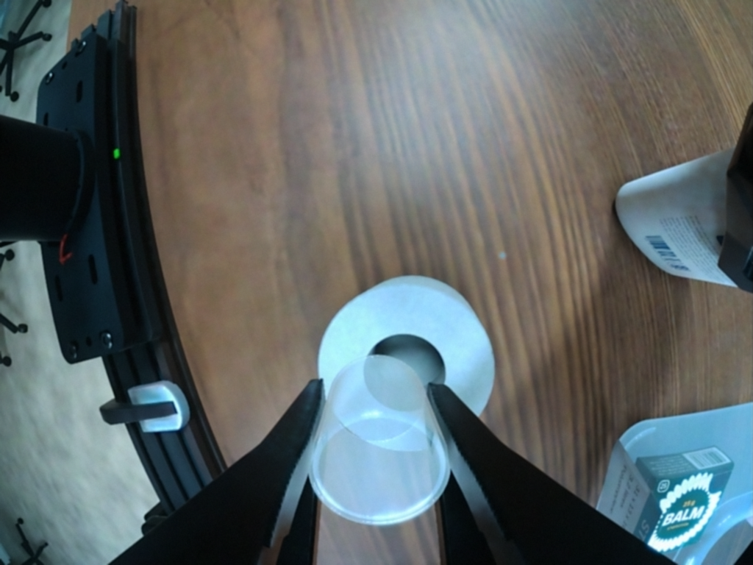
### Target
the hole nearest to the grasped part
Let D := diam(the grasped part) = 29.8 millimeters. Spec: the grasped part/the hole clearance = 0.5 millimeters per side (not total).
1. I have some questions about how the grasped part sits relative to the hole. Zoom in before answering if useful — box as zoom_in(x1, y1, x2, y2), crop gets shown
zoom_in(250, 290, 480, 520)
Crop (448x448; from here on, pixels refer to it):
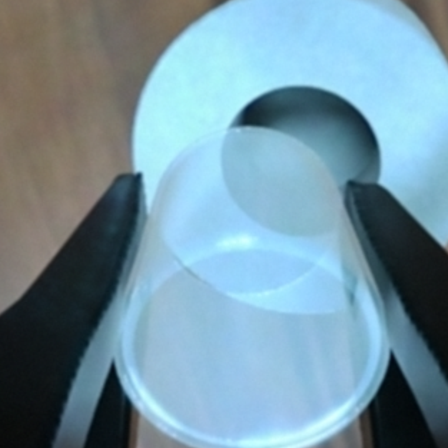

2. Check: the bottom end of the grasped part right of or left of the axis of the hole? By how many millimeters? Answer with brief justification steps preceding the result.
Leading end at (247, 215), hole at (300, 163)
Gap along the axis ≈ 25.5 mm
Pushed straight in, it lands at (268, 164)
Its miss has a component of 29.6 px left
Scale that way ≈ 5.23 px/mm
Offset = 29.6 / 5.23 = 5.7 mm
=> left, 5.7 mm

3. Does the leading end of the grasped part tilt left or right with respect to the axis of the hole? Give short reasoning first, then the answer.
Leading end at (247, 215)
30 mm back along its center line: (250, 307)
If it were straight, that would be at (207, 308)
The difference has a component of 39.6 px right
At about 8.31 px/mm, that's 39.6 / 8.31 = 4.8 mm
Its tail end leans asin(4.8 / 30) = 9° that way, so its leading end points left
=> left

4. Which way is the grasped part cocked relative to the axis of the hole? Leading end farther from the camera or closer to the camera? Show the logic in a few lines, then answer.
Leading end at (247, 215)
30 mm back along its center line: (250, 307)
If it were straight, that would be at (207, 308)
The difference has a component of 13.8 px closer to the camera
At about 6.86 px/mm, that's 13.8 / 6.86 = 2.0 mm
Its tail end leans asin(2.0 / 30) = 4° that way, so its leading end points farther from the camera
=> farther

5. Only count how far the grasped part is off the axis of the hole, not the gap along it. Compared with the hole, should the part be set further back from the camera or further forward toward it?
Further forward

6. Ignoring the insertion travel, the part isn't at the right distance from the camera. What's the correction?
Bring it closer to the camera.

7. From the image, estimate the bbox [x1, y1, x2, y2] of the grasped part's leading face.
[153, 126, 340, 297]

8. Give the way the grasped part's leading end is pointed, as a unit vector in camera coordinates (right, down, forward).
[-0.01, -0.07, 1.00]

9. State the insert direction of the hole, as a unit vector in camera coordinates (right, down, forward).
[0.16, -0.08, 0.98]

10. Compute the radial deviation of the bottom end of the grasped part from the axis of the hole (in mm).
6.1 mm
